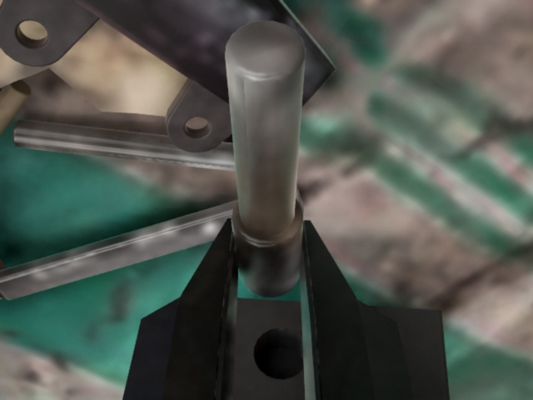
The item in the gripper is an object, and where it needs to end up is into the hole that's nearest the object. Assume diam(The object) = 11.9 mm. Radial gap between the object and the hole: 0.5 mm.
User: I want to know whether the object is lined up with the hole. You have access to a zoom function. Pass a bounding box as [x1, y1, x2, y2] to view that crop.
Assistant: [100, 70, 430, 400]
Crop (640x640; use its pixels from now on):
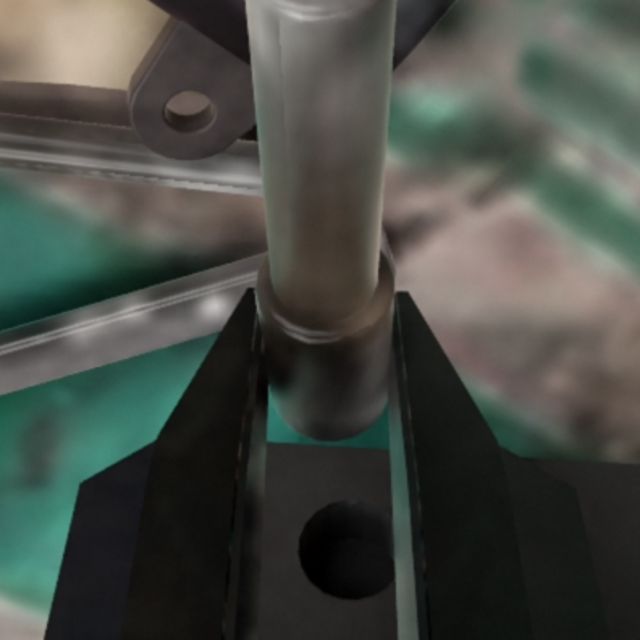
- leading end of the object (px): [330, 390]
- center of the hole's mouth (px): [351, 548]
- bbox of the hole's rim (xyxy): [297, 499, 404, 599]
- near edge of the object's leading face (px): [331, 446]
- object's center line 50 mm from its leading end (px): [312, 78]
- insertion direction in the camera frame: [0.02, 0.59, 0.80]
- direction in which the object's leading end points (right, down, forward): [0.03, 0.50, 0.86]
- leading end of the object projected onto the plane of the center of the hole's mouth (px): [335, 531]
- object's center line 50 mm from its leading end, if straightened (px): [316, 18]

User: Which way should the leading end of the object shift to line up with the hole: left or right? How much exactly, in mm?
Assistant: right, 1.9 mm

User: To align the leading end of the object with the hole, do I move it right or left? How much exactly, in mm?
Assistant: right, 1.9 mm

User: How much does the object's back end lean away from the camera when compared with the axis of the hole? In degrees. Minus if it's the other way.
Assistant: -6

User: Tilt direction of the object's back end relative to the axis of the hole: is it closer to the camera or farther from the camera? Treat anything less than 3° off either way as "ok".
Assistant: closer

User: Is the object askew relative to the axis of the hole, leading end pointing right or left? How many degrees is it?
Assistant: 0°

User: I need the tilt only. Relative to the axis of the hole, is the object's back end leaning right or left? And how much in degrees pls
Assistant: 0°

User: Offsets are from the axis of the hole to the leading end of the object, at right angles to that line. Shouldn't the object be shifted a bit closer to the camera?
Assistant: Yes

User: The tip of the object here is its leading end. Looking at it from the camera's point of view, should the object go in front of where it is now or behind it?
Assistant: front
